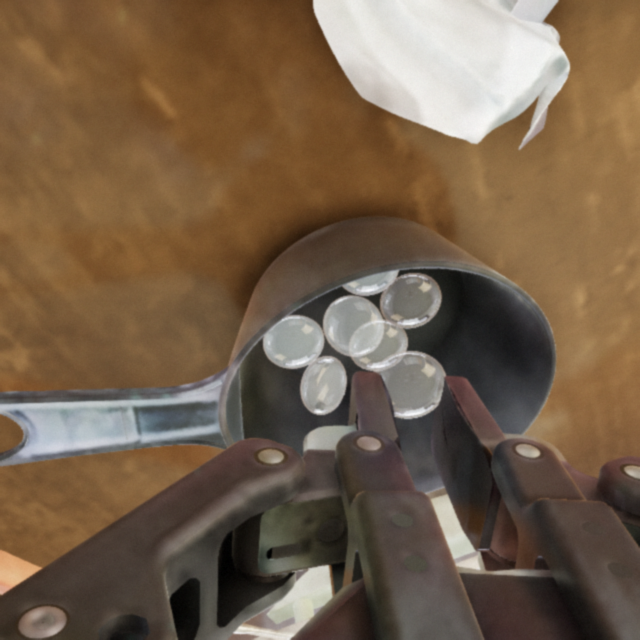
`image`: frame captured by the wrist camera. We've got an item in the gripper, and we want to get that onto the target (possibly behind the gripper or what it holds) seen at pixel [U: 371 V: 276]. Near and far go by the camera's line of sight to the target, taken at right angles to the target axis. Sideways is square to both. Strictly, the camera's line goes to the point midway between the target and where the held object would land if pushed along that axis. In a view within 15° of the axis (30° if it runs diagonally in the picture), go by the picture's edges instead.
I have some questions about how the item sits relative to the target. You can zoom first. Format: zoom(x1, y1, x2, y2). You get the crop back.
zoom(220, 200, 480, 460)
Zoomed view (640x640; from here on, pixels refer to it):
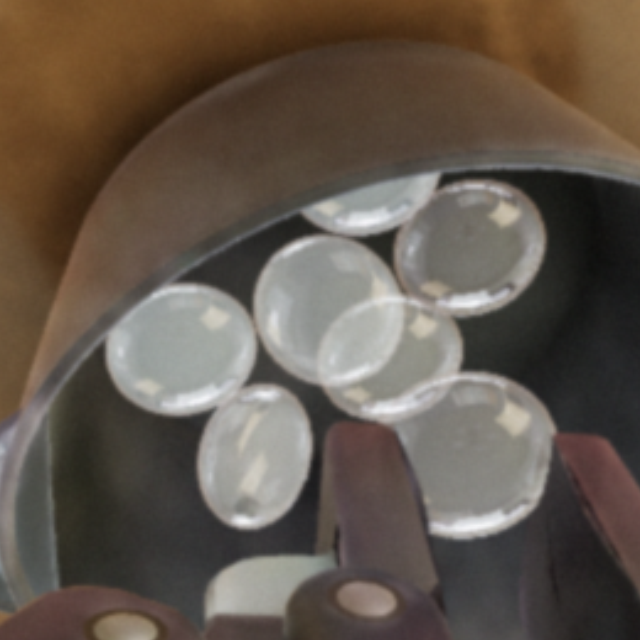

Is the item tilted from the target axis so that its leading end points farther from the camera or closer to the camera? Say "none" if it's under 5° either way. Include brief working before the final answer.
If it were straight, the item would be seen about 45° from end-on
It's seen about 36° from end-on
Its tail end leans 45 - 36 = 9° closer to the camera, so its leading end points farther from the camera
So: farther

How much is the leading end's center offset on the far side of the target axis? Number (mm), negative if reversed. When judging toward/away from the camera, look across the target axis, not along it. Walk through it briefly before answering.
Leading end at [459, 436], target at [373, 188]
Gap along the axis ≈ 32.8 mm
Pushed straight on, it lands at [387, 254]
Its miss has a component of 65.4 px farther from the camera
Scale that way ≈ 6.76 px/mm
Offset = 65.4 / 6.76 = 9.7 mm
So: 9.7

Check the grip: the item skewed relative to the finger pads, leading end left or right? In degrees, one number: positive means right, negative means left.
0

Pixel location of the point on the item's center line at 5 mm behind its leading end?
[465, 465]

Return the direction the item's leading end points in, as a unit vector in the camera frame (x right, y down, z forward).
[-0.01, -0.51, 0.86]
